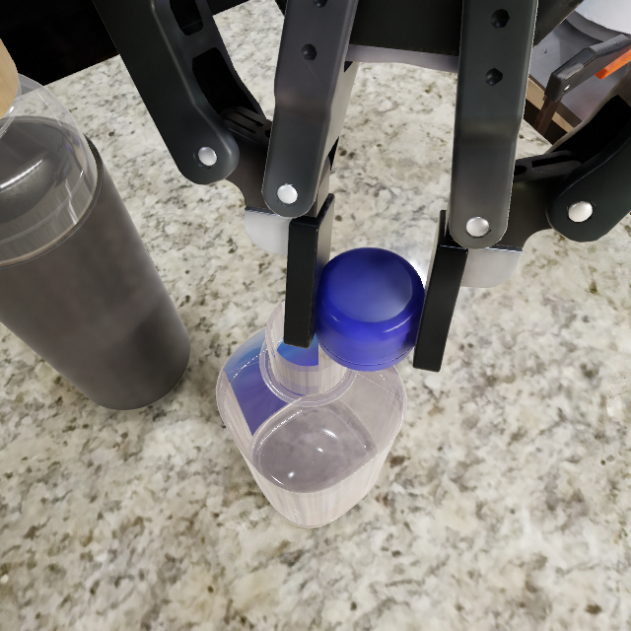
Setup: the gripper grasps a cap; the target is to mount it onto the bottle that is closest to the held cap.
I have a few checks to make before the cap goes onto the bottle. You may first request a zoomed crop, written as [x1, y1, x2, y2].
[190, 90, 540, 440]
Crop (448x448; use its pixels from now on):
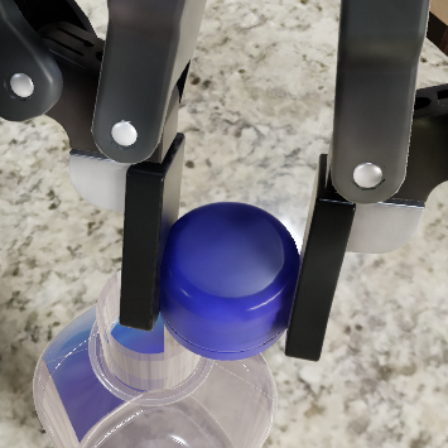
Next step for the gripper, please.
Tilt the cap's back end 4 degrees to the near side, pivoting on its leading end. Move the cap 16.7 mm left and 1.4 mm to the near side. Then push it straight on.
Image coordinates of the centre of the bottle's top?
[150, 309]
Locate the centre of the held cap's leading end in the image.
[225, 300]
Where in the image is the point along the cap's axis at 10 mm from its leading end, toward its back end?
[227, 277]
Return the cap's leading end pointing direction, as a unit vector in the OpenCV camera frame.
[0.03, 0.51, 0.86]
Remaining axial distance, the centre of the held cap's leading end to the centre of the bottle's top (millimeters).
4.2 mm
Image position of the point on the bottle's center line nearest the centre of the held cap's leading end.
[150, 301]
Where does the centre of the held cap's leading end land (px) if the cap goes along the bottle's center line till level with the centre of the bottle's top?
[223, 308]
